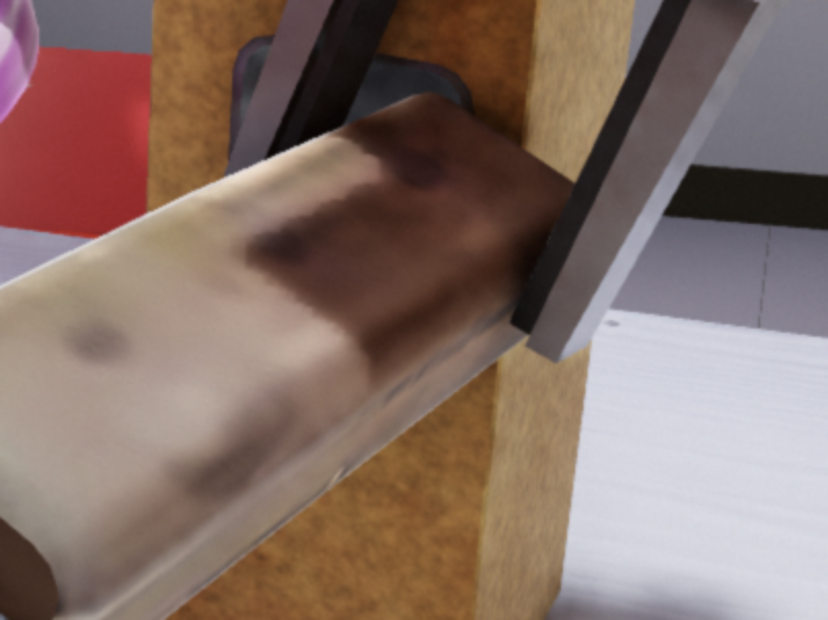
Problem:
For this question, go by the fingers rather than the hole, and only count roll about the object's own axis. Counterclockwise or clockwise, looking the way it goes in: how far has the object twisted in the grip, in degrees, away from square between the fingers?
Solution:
clockwise, 7 degrees
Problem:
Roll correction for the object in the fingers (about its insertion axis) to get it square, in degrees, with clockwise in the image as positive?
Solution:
-7°
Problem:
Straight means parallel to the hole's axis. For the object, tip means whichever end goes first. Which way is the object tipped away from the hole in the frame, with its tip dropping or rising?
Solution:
dropping
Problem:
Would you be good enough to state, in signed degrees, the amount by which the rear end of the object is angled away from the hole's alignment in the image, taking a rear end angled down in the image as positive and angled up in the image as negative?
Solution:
-3°
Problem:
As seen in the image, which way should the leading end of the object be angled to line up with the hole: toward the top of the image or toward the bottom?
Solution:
top
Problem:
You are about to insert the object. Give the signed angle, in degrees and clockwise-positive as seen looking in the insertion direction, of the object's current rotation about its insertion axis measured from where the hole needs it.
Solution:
+22°
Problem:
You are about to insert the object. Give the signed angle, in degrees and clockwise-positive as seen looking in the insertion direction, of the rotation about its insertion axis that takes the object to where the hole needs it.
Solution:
-22°
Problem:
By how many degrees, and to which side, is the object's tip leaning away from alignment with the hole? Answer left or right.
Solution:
6 degrees, right
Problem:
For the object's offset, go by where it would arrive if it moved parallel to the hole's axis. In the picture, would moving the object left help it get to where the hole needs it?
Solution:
Yes
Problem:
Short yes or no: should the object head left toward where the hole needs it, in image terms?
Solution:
Yes
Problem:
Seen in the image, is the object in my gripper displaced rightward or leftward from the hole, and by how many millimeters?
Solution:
Rightward, 19.6 mm
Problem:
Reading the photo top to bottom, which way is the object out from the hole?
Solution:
Toward the bottom
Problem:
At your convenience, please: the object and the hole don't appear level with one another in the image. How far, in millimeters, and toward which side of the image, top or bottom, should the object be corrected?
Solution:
Toward the top, 6.7 mm
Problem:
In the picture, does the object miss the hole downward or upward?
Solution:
It misses downward in the picture.
